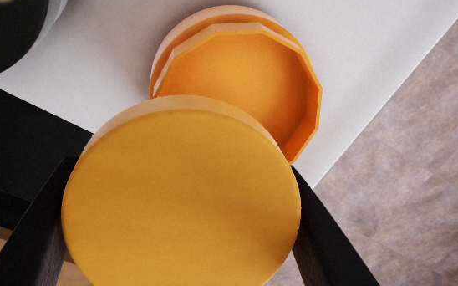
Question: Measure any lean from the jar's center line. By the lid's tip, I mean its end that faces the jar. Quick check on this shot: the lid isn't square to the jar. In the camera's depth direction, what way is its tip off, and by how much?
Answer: Away from the camera, 5°
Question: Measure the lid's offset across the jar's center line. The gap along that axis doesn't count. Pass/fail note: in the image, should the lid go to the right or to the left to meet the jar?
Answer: To the right
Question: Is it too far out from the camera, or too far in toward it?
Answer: Too far out from the camera, 15 mm.
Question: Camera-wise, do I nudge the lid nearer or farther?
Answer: nearer
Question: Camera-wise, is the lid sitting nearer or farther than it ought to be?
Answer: farther
